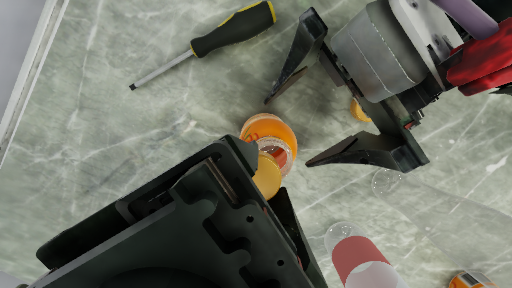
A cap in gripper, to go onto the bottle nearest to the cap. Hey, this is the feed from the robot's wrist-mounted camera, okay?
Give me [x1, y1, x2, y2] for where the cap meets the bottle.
[190, 110, 300, 220]
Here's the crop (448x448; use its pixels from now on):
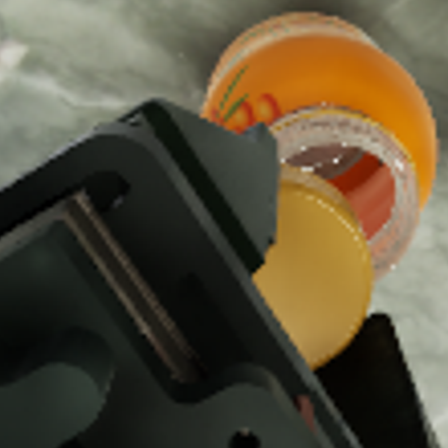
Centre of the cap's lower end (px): (265, 260)
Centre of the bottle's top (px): (332, 218)
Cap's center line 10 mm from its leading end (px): (268, 279)
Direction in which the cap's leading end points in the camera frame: [-0.05, -0.20, 0.98]
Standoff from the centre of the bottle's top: 5 mm
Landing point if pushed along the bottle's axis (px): (265, 251)
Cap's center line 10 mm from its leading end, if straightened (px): (266, 280)
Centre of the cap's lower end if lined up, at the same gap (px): (334, 225)
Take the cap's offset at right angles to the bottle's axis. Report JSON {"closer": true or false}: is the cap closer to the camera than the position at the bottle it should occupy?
{"closer": false}
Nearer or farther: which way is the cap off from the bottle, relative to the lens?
Farther
